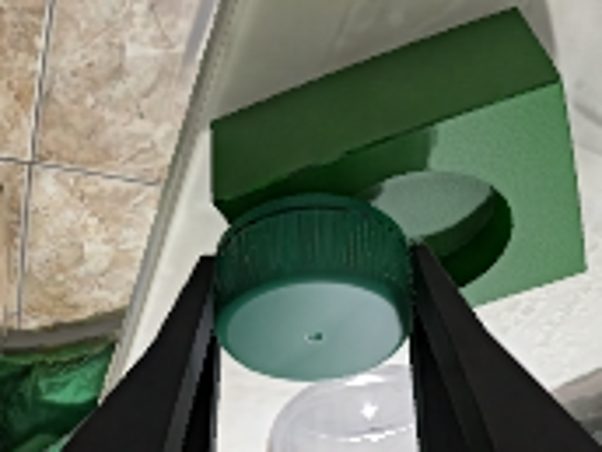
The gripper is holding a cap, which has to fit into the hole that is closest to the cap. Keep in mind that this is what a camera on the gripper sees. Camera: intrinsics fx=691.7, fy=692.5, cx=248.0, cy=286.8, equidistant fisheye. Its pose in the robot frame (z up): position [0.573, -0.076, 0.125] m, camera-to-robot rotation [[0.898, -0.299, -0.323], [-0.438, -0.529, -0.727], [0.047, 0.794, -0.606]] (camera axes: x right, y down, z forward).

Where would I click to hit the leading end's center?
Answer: (312, 263)
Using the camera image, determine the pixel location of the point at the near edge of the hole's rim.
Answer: (408, 173)
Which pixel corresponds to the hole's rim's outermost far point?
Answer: (422, 301)
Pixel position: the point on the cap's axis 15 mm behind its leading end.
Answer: (315, 319)
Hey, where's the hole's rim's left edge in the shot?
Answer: (318, 264)
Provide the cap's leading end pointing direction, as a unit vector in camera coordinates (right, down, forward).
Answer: [0.02, -0.79, 0.61]
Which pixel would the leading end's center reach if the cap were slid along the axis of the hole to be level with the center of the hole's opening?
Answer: (311, 254)
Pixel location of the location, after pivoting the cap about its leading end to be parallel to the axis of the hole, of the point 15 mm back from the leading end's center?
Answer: (319, 319)
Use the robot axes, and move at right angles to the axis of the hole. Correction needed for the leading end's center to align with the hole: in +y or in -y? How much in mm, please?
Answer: -y, 8 mm
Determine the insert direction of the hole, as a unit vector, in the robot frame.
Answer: [0.00, 0.00, -1.00]
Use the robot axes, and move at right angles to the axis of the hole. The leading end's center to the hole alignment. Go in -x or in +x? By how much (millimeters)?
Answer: +x, 22 mm
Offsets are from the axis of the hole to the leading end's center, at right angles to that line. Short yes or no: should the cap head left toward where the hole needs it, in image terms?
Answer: No
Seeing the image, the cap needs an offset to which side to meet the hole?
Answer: The right
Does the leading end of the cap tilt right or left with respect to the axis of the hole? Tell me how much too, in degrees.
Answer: right, 4°
